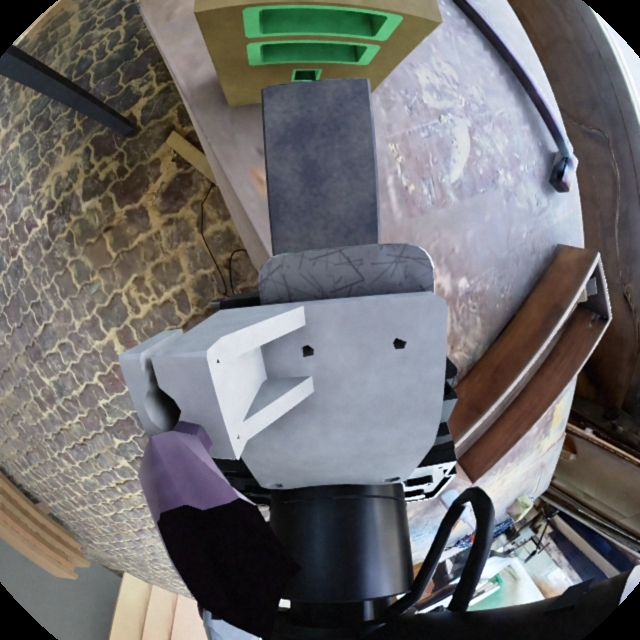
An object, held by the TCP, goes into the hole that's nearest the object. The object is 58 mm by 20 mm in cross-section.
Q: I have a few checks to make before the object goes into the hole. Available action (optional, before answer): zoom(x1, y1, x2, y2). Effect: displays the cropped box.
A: zoom(110, 20, 460, 370)
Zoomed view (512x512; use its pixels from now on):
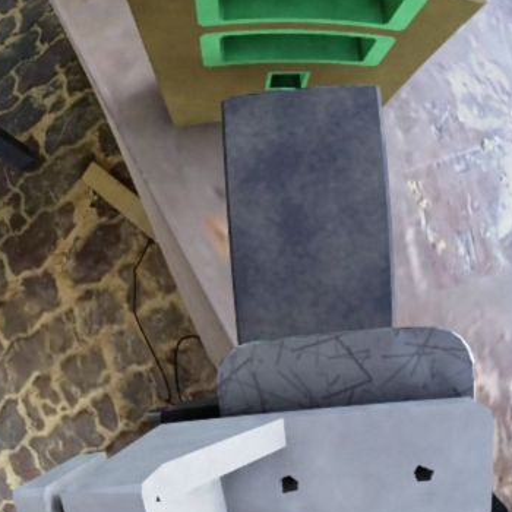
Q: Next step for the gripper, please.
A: Twist the object 14° clockwise, as seen from its tail end. Then guide it straight in.
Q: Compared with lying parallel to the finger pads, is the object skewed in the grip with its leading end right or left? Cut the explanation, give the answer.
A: right
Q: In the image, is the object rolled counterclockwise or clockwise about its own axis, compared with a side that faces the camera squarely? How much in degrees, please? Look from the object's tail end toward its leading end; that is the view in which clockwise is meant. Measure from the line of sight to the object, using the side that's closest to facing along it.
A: counterclockwise, 4°
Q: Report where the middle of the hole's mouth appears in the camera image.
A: (296, 47)
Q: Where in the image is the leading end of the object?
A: (301, 97)
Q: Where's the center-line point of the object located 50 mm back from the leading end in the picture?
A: (309, 214)
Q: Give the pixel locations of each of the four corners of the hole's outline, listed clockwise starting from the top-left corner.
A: (219, 36), (378, 38), (362, 62), (220, 62)
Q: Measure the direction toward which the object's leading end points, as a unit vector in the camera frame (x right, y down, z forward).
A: [-0.06, -0.93, -0.36]
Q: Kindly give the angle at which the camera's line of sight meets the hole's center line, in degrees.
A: 57°
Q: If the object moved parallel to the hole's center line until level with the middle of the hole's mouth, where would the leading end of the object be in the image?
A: (296, 47)
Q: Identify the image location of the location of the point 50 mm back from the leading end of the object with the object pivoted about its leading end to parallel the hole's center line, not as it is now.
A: (311, 214)
